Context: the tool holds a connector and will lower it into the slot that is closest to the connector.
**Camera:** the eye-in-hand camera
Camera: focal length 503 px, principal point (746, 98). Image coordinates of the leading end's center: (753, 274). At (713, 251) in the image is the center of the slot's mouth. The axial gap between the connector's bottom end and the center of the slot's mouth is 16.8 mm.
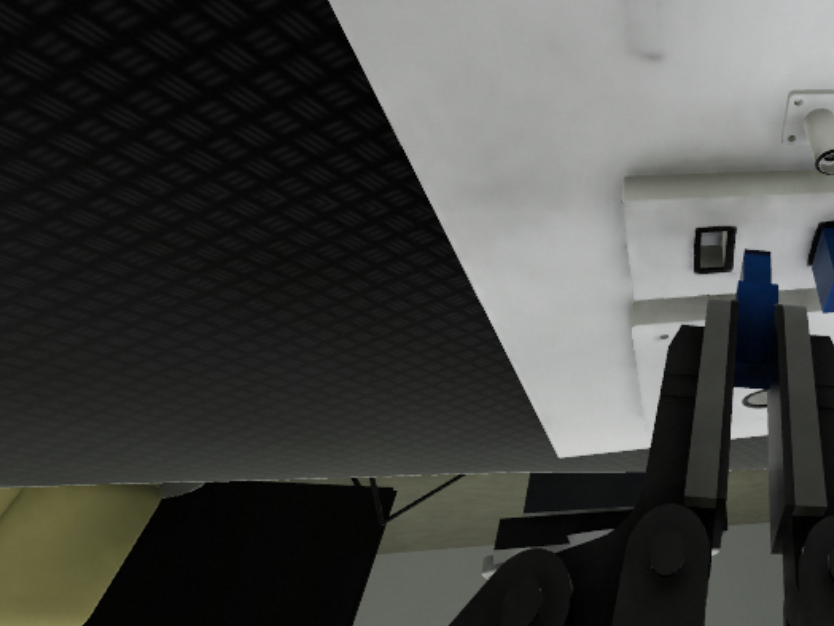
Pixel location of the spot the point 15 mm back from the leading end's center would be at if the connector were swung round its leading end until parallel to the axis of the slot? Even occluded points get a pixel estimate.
(761, 332)

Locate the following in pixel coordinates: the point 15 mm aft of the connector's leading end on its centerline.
(752, 329)

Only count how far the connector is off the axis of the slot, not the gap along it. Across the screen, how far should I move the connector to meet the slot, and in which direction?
10 mm to the left

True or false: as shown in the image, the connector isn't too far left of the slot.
True

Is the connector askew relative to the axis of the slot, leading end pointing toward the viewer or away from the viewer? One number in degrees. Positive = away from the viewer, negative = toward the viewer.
7

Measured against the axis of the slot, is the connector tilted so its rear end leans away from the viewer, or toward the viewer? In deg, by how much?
Toward, 7°

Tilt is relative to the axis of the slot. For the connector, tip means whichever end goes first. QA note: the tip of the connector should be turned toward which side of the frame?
Left

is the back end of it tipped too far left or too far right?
left

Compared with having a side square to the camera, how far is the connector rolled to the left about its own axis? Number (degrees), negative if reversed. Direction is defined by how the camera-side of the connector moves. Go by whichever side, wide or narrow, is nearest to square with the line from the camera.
-6

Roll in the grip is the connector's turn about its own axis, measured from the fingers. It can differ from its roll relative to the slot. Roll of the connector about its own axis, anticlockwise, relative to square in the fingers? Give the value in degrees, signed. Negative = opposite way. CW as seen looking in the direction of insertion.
-2

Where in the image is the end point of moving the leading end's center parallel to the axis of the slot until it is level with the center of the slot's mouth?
(745, 219)

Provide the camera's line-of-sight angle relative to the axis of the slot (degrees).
57°

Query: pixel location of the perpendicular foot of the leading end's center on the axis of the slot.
(717, 305)

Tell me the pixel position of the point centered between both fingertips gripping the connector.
(752, 355)

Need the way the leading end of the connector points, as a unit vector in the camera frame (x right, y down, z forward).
[0.02, -0.55, 0.84]

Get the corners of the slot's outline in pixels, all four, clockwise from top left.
(701, 232), (727, 231), (724, 269), (699, 270)

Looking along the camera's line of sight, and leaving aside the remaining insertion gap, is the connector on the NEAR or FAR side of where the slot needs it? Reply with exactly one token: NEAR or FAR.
NEAR

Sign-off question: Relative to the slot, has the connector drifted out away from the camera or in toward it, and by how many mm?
In toward the camera, 14 mm
